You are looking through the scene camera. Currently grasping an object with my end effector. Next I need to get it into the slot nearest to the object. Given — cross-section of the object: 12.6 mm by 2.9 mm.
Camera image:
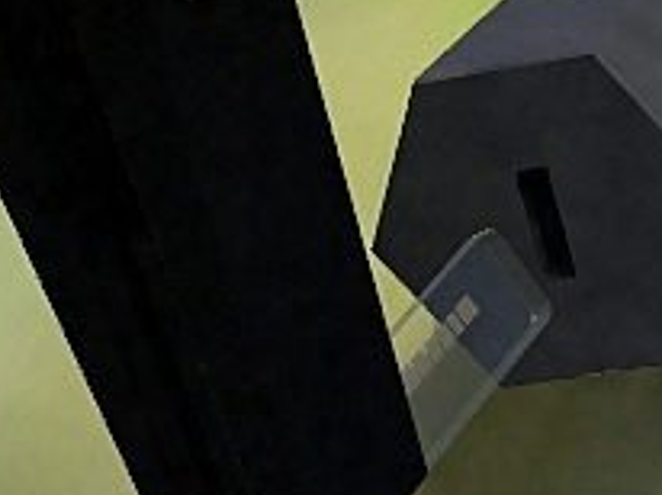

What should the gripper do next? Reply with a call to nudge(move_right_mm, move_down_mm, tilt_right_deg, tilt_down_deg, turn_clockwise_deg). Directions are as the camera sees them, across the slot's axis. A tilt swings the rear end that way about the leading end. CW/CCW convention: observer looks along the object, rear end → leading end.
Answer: nudge(1.1, -2.7, 8, -11, 19)
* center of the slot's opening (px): (545, 224)
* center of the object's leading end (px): (515, 271)
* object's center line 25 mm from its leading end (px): (417, 389)
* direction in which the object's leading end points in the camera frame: [0.33, -0.52, 0.79]
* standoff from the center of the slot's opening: 8 mm
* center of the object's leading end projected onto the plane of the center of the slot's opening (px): (537, 245)
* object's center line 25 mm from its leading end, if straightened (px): (445, 352)
